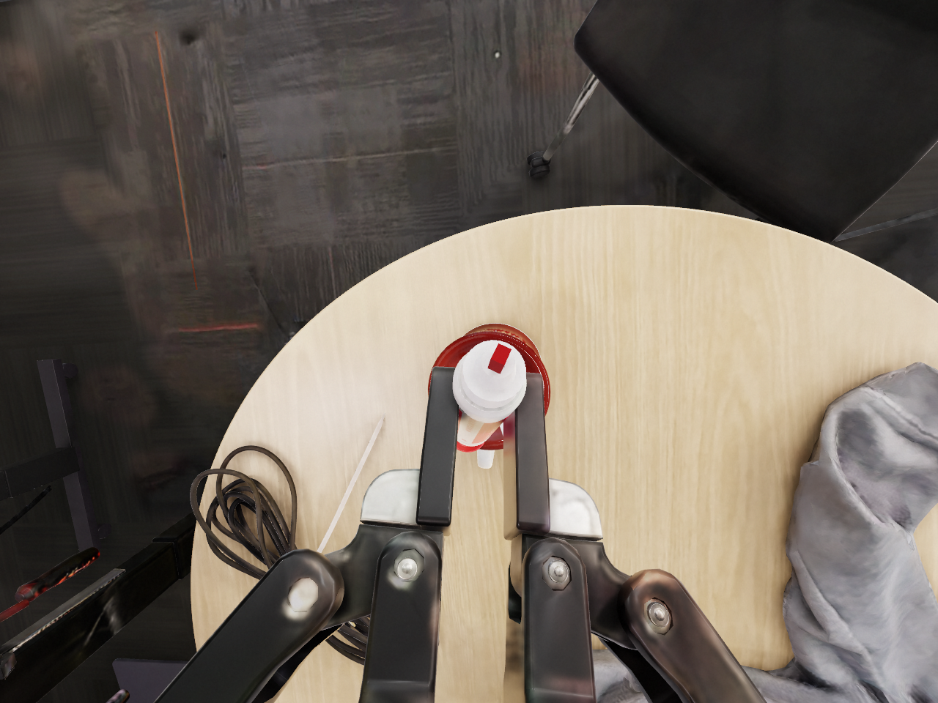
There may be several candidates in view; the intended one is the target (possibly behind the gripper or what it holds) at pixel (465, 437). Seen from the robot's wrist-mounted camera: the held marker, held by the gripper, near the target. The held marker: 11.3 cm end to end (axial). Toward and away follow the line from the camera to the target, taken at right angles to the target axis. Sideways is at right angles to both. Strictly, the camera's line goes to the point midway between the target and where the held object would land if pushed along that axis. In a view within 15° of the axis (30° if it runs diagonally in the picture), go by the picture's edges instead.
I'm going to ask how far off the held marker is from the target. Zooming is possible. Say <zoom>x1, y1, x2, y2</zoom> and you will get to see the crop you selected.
<zoom>430, 370, 550, 490</zoom>
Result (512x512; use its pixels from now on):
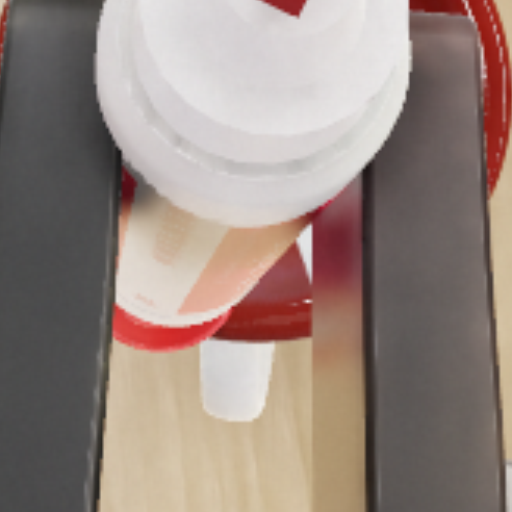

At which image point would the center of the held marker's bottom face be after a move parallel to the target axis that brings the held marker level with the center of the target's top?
x=182, y=218

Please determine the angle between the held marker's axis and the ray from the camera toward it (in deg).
7 degrees

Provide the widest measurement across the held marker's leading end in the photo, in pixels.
179 px

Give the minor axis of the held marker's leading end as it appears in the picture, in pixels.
175 px

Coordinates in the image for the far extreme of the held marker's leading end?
x=143, y=320

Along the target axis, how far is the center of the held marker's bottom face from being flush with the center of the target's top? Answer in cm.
0.62 cm

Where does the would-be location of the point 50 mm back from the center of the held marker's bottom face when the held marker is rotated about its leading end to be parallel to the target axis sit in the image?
x=96, y=444

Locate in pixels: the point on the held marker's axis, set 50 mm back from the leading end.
x=206, y=161

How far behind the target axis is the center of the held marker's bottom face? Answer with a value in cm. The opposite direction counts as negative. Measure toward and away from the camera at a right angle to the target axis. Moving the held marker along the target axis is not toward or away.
-0.85

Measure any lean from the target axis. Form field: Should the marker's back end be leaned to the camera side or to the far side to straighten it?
The back end should be leaned 26° to the far side.

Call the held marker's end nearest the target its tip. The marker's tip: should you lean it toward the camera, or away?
toward

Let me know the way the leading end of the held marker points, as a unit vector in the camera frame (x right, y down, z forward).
[-0.04, 0.29, 0.96]

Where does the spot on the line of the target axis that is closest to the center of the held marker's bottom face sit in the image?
x=142, y=308

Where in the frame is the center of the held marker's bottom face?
x=175, y=236

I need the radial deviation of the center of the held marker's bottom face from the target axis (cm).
0.86 cm
